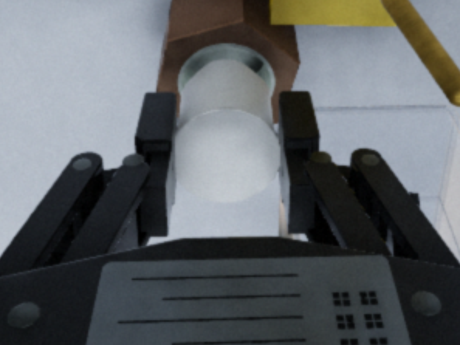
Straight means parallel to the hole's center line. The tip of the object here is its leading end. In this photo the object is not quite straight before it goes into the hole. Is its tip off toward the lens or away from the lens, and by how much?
Away from the lens, 7°
